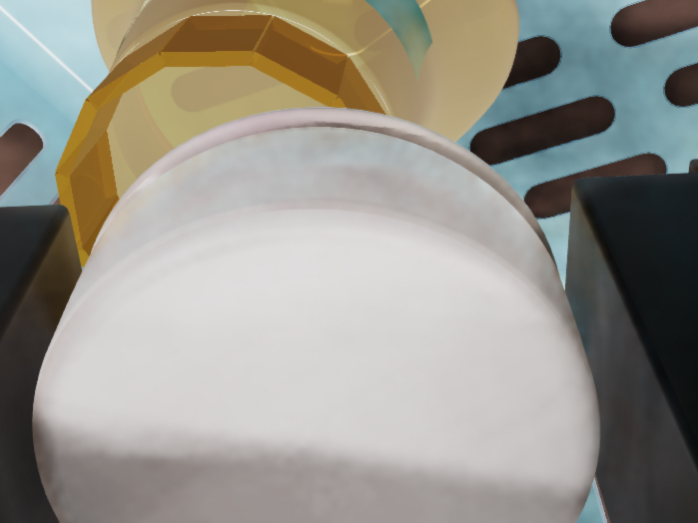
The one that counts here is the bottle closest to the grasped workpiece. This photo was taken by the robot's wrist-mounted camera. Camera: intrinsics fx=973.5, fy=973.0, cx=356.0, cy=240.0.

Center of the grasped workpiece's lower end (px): [323, 330]
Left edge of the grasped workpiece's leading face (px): [87, 270]
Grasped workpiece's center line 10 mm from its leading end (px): [319, 405]
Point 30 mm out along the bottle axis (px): [143, 399]
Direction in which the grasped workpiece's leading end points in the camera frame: [0.00, -0.46, 0.89]
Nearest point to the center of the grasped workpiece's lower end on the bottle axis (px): [183, 304]
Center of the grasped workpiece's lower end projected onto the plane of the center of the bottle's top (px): [340, 234]
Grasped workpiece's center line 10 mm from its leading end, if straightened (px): [310, 404]

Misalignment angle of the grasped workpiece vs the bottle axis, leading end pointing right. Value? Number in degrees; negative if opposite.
-3.8

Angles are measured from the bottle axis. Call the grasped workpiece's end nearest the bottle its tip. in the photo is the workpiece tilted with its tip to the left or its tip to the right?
left

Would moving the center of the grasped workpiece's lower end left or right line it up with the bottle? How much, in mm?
12 mm left

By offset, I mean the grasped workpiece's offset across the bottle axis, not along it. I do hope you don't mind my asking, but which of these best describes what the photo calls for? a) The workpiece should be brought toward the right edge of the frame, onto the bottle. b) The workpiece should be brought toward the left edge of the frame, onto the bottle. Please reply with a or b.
b
